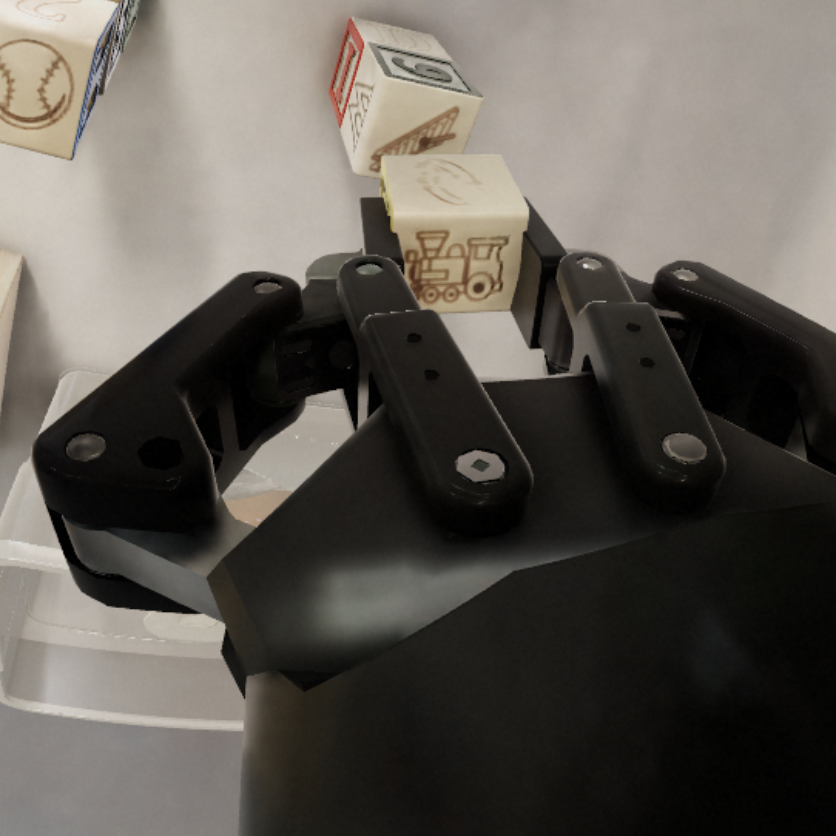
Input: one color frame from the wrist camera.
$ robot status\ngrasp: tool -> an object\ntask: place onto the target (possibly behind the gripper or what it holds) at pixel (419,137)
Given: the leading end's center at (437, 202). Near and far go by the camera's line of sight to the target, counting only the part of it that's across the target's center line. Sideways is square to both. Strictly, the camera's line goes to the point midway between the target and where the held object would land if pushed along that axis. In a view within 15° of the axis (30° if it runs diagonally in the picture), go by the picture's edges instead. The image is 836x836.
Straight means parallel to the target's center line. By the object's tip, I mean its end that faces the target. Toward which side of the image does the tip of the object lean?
Right
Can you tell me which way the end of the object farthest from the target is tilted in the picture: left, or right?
Left
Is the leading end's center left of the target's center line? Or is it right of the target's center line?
left
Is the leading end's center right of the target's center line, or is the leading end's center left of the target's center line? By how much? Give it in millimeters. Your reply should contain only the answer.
left, 3.4 mm
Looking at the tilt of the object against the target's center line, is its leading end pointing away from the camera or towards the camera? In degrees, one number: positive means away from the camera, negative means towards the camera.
5
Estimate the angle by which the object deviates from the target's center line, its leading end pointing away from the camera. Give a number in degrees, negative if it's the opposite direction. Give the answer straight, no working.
5
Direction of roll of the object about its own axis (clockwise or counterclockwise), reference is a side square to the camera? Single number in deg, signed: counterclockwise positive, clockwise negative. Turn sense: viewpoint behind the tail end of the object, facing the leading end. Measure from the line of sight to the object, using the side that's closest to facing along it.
-19
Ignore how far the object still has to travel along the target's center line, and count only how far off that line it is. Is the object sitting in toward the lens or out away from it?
out
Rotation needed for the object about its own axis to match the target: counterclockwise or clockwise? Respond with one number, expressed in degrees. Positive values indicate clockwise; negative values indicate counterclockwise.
15
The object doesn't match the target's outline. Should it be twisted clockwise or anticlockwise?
clockwise
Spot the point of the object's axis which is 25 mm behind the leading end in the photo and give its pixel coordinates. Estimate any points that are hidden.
(454, 256)
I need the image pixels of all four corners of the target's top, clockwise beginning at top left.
(384, 75), (486, 98), (450, 192), (353, 175)
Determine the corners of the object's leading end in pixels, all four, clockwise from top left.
(380, 152), (499, 151), (488, 246), (378, 249)
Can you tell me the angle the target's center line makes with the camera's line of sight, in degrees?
30 degrees
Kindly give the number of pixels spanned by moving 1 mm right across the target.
3.6
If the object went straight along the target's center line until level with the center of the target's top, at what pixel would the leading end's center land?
(418, 161)
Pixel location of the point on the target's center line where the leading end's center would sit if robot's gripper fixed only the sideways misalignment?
(440, 176)
